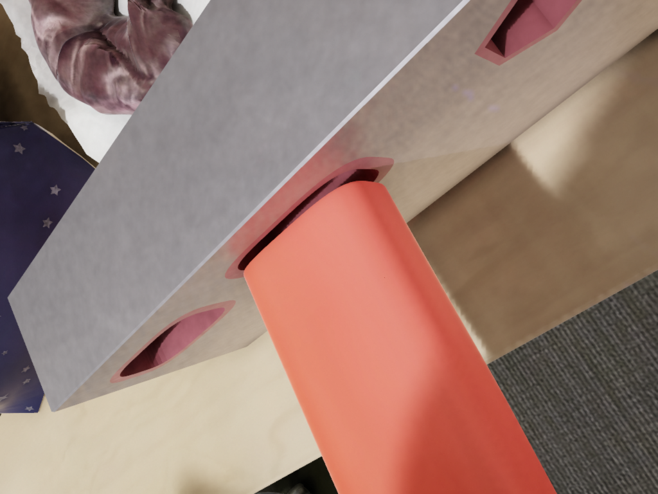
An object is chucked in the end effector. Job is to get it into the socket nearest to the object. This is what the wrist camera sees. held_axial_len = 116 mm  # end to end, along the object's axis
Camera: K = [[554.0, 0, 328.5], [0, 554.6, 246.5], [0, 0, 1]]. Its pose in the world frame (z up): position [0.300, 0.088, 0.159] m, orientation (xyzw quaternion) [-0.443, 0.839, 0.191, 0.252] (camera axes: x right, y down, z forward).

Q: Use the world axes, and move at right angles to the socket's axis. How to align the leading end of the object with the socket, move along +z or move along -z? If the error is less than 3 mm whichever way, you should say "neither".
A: neither
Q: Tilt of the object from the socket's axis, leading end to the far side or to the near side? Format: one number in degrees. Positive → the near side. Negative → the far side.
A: -5
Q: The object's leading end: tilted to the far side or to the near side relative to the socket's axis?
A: far side
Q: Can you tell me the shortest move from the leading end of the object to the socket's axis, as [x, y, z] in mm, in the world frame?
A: [0.0, -0.1, 0.1]
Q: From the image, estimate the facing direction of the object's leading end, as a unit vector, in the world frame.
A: [1.00, 0.00, -0.10]
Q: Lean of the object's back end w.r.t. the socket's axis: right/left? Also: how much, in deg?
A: 3 degrees left
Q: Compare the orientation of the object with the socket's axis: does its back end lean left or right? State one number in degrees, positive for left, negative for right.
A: 3
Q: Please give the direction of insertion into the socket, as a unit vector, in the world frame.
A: [1.00, 0.00, 0.00]
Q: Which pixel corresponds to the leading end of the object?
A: [311, 232]
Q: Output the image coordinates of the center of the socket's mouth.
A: [305, 223]
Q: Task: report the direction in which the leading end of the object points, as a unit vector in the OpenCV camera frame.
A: [-0.42, -0.84, 0.33]
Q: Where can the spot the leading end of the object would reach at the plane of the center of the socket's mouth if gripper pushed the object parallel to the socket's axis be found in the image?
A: [305, 223]
